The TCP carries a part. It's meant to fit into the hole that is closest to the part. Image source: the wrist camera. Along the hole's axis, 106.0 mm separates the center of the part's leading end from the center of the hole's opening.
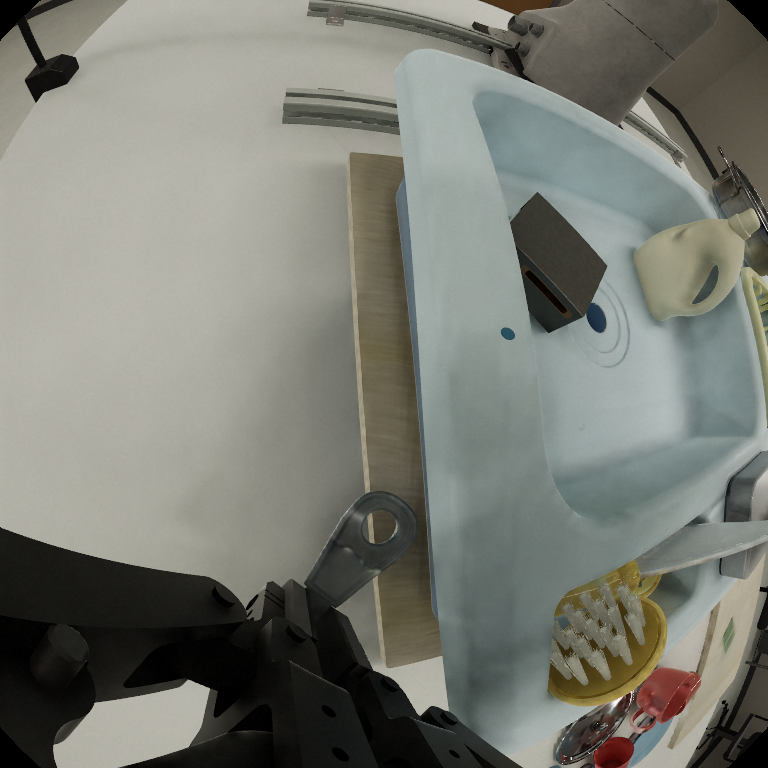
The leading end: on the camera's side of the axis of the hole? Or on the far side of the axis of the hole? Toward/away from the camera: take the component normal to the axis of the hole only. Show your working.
Leading end at (402,500), hole at (546,292)
Gap along the axis ≈ 106.0 mm
Pushed straight in, it lands at (542,302)
Its miss has a component of 11.4 px away from the camera
Scale that way ≈ 1.49 px/mm
Offset = 11.4 / 1.49 = 7.7 mm
=> Far side
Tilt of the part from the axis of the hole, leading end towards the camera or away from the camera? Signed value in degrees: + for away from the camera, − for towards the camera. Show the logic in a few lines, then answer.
If it were straight, the part would be seen about 86° from end-on
It's seen about 81° from end-on
Its tail end leans 86 - 81 = 5° towards the camera, so its leading end points away from the camera
=> 5
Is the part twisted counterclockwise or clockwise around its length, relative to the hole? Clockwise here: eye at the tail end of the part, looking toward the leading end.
Counterclockwise
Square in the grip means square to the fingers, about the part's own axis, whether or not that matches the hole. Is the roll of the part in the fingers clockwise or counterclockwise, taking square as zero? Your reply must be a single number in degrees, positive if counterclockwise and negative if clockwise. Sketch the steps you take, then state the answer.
Across its leading end, its midline runs from (387,487) to (418,512)
Square in the fingers, that would run from (388,487) to (416,512)
So it's rolled about 10° counterclockwise
=> 10
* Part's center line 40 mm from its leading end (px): (328,588)
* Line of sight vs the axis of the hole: 45°
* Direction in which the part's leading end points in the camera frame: [0.62, -0.69, 0.36]
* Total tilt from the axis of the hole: 4°
